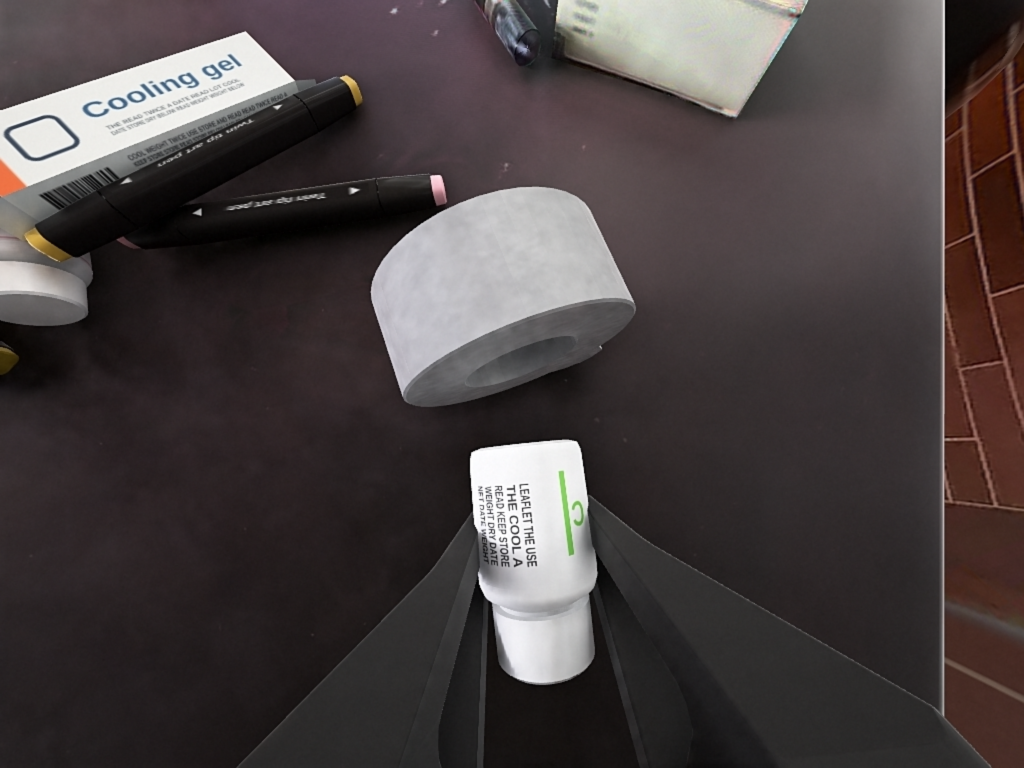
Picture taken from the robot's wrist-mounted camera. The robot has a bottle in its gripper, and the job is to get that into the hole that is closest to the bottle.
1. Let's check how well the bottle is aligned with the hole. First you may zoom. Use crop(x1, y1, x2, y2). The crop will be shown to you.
crop(210, 260, 700, 750)
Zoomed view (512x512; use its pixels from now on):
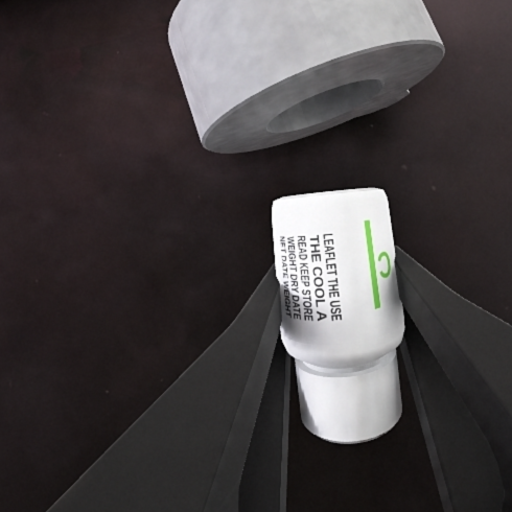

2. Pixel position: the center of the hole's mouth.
x=325, y=108

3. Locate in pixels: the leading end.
x=328, y=192

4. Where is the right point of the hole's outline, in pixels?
x=383, y=85

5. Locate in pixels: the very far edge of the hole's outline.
x=328, y=120

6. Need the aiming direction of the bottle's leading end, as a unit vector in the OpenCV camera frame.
[-0.10, -0.97, 0.20]

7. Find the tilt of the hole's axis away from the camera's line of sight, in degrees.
77.4°

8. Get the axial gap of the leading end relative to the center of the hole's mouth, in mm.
25 mm

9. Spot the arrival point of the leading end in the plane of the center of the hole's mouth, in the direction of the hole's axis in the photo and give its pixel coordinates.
x=298, y=115

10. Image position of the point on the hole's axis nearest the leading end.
x=354, y=182

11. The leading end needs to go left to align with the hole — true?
No

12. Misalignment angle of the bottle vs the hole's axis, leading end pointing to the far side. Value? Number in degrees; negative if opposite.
+2.1

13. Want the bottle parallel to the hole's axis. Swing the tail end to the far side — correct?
Yes

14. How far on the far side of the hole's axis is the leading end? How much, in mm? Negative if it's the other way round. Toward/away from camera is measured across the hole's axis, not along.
-5

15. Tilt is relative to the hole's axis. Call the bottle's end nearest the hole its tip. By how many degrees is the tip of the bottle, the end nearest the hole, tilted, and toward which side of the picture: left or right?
14.9° to the right
